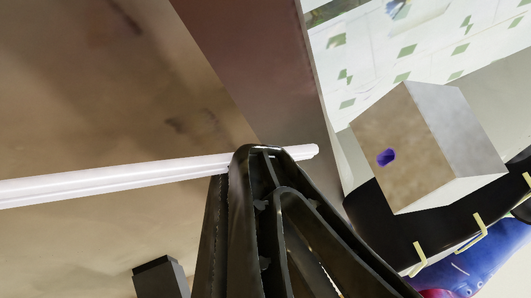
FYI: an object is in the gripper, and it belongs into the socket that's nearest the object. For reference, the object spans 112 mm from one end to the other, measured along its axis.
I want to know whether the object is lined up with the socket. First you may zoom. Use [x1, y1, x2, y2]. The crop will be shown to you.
[250, 60, 410, 220]
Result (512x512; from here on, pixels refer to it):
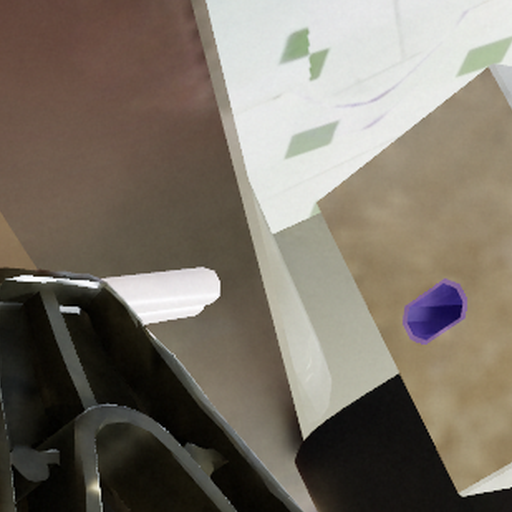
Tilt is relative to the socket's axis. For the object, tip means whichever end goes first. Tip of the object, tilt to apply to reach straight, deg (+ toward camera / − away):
2°
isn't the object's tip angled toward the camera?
no
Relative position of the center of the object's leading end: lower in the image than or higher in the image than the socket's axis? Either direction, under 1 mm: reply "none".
higher
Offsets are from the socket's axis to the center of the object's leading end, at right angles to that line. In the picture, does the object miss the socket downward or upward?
It misses upward in the picture.
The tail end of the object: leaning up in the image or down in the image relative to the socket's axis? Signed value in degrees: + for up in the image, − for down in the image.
-4
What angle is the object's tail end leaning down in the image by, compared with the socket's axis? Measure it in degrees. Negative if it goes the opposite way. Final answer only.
4
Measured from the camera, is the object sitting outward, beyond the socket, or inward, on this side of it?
Inward
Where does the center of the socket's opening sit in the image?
(434, 311)
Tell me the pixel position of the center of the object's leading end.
(199, 291)
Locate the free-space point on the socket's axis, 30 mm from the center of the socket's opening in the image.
(242, 321)
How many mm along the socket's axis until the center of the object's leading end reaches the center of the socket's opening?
37 mm
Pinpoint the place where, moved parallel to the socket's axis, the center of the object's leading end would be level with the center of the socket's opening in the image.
(446, 283)
